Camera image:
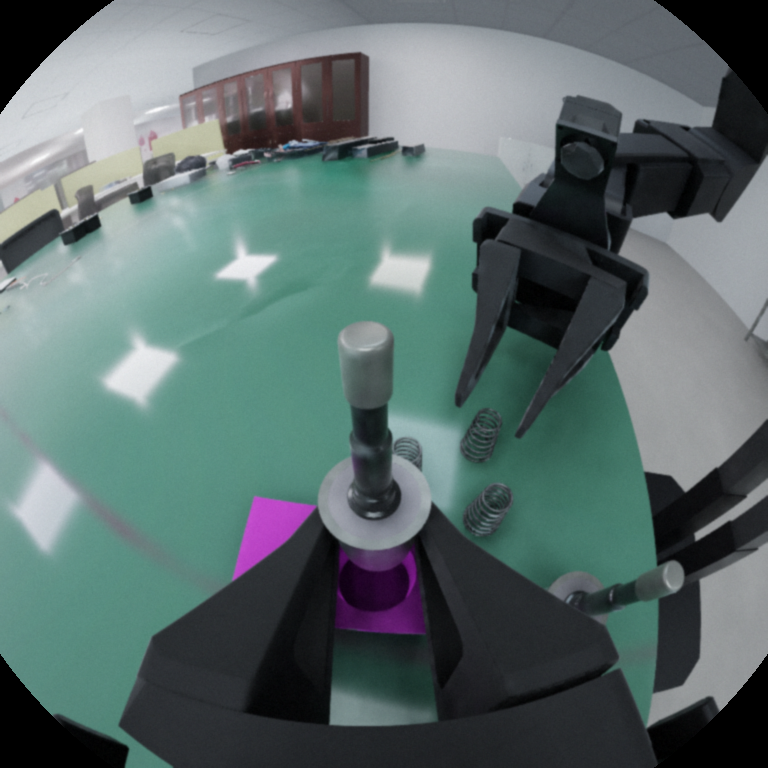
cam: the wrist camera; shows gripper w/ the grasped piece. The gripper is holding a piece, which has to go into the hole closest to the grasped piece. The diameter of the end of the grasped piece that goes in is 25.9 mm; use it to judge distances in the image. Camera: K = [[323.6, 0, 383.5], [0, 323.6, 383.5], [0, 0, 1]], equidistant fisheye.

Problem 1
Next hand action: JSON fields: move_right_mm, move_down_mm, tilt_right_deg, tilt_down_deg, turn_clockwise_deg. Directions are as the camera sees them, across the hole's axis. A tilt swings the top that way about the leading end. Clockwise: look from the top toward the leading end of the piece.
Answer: {"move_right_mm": -1.2, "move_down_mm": 11.3, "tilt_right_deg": 1, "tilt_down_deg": 5, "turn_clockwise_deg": 0}
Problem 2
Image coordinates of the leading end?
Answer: [377, 539]
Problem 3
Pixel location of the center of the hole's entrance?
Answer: [373, 570]
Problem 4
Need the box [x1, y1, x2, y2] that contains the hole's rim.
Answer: [330, 531, 416, 611]
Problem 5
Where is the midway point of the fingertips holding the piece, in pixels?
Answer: [375, 506]
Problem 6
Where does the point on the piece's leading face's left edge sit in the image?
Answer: [342, 538]
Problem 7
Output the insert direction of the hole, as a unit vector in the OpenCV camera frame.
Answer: [-0.02, 0.69, 0.72]
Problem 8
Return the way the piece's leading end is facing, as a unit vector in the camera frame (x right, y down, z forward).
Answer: [0.01, 0.75, 0.67]
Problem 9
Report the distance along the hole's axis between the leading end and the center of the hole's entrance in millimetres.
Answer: Unclear from nearly end-on: about 0 to 11 mm. A look from the side would help.
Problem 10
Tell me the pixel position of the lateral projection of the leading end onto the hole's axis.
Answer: [373, 569]
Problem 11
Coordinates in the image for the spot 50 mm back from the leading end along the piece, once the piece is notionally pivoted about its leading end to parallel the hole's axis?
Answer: [376, 476]
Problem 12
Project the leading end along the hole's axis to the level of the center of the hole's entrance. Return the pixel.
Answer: [377, 540]
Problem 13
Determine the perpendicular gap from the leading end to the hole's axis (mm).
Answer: 11 mm
